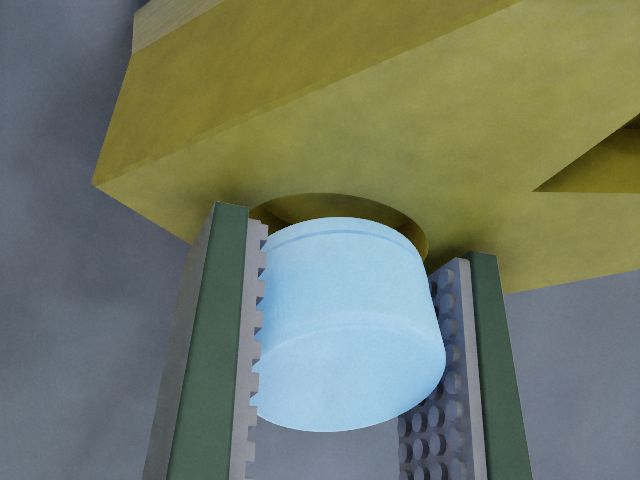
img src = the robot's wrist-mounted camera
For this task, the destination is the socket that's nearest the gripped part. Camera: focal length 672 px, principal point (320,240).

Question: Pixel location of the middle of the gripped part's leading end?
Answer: (328,284)
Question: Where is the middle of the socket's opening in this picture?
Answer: (332,245)
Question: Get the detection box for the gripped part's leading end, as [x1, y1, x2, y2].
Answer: [232, 215, 422, 340]
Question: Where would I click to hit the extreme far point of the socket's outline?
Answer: (328,285)
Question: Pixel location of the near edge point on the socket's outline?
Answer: (337,193)
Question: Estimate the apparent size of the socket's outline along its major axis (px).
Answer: 191
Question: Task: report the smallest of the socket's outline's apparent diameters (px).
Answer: 92
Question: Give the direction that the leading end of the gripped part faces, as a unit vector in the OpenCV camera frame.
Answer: [-0.10, -0.72, 0.69]
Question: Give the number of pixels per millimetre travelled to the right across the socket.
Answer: 5.9
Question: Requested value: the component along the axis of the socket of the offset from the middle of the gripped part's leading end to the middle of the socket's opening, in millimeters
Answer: 7
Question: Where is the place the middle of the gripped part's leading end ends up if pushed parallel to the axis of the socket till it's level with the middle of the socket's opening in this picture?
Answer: (332,245)
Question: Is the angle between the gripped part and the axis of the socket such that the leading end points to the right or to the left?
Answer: left
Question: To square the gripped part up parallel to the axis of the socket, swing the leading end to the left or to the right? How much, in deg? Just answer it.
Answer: 11° right
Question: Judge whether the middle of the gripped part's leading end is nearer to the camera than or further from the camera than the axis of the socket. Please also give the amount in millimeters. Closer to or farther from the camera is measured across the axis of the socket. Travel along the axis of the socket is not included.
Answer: 0 mm
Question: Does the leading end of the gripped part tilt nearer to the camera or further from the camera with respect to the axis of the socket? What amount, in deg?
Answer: 15° further
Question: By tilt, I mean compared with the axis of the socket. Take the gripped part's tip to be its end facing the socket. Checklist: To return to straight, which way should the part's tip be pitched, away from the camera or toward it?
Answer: The tip should be pitched 15° toward the camera.
